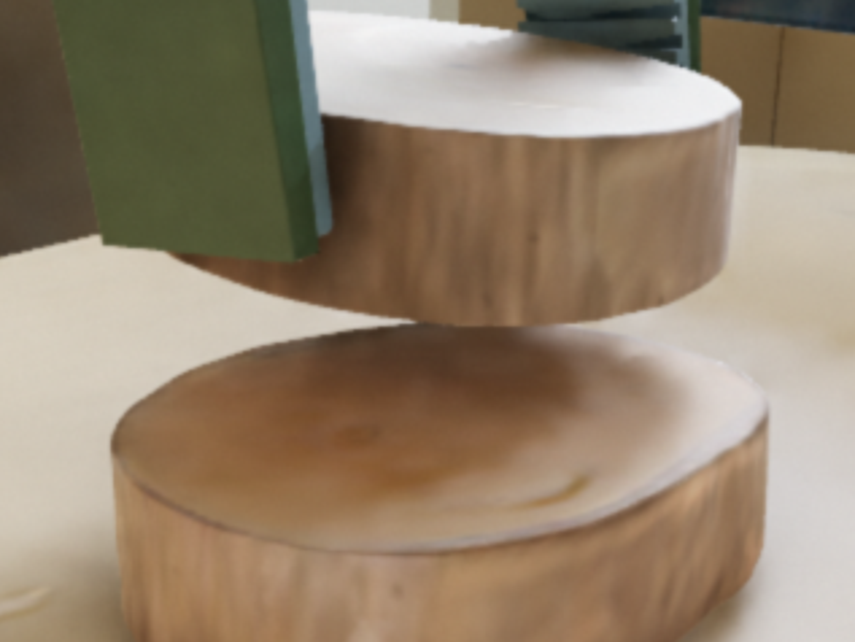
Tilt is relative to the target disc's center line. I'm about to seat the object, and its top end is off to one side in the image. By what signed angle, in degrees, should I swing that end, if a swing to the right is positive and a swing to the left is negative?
-3.7°
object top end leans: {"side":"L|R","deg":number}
{"side":"R","deg":3.7}
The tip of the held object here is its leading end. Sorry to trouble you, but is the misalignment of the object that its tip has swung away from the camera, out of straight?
Yes
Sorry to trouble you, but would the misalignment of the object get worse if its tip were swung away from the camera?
Yes
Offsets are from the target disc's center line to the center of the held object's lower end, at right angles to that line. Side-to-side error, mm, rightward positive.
-4.8 mm
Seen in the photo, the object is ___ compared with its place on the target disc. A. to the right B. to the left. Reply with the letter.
B
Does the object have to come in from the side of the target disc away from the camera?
Yes
